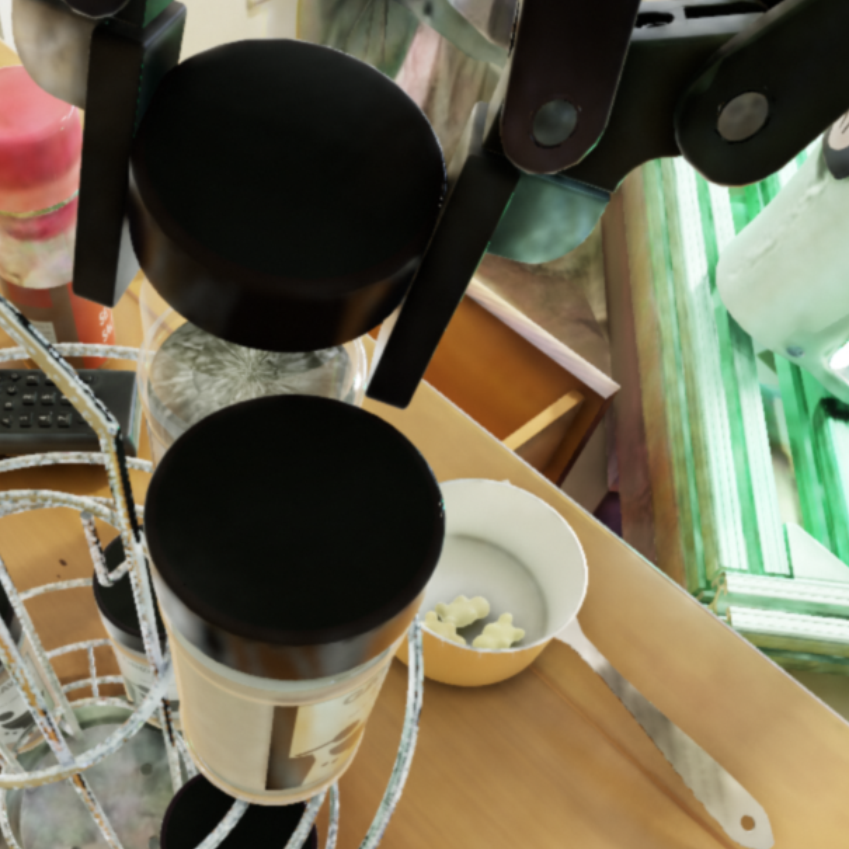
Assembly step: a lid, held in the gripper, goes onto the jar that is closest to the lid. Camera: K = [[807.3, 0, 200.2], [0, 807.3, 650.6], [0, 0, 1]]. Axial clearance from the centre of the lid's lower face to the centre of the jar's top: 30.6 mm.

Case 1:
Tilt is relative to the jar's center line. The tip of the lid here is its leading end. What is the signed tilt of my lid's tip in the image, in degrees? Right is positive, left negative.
-8°
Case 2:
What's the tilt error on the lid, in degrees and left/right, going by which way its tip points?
8° left
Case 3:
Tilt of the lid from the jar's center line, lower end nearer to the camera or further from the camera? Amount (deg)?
Further, 8°
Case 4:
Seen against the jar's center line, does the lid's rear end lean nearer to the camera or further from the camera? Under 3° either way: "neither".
Nearer
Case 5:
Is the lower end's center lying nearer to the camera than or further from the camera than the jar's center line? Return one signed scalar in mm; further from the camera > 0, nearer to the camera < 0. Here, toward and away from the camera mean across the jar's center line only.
-4
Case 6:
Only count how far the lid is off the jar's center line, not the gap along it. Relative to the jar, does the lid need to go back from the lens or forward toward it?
Back from the lens, 4 mm.
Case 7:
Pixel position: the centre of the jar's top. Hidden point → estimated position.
(251, 358)
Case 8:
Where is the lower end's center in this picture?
(275, 228)
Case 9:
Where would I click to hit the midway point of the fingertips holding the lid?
(247, 332)
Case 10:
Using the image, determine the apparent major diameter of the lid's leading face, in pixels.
293 px
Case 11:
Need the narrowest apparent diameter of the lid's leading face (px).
234 px
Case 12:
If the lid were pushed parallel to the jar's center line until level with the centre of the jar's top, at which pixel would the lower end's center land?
(267, 375)
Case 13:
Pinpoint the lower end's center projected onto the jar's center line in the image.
(255, 209)
